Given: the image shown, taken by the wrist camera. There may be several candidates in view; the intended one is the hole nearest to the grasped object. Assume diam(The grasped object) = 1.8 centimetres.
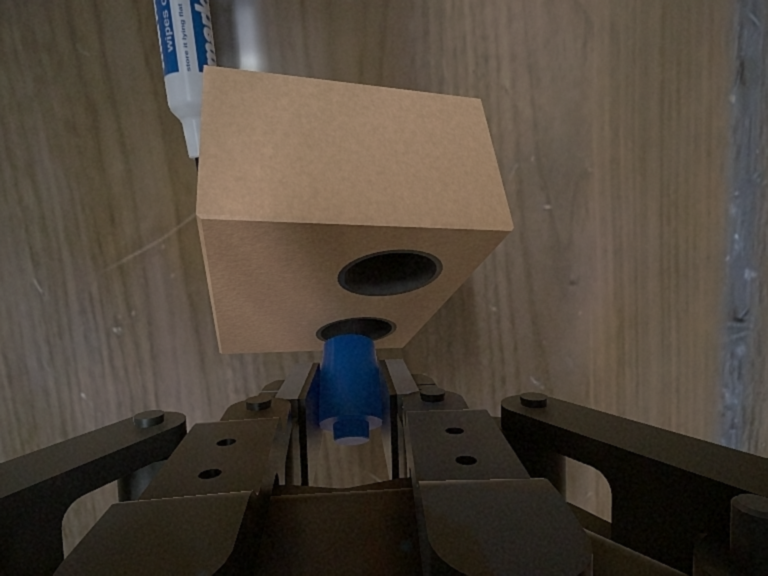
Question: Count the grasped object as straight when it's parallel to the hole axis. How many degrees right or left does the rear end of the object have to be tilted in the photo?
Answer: 3° right.
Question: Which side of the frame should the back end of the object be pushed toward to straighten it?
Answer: Right
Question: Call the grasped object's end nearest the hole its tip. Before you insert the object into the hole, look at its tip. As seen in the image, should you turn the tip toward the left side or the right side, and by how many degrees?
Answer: The left side, 3 degrees
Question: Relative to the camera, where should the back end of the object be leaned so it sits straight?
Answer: Away from the camera
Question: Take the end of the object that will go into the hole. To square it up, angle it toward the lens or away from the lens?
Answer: Toward the lens
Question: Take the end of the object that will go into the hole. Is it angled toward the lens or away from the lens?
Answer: Away from the lens
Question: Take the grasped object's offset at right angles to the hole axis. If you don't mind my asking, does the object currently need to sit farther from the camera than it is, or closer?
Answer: closer
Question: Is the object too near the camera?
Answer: No
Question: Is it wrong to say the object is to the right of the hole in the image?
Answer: Yes
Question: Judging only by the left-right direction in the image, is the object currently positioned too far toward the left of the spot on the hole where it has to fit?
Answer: Yes
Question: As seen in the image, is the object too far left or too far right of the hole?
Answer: Too far left
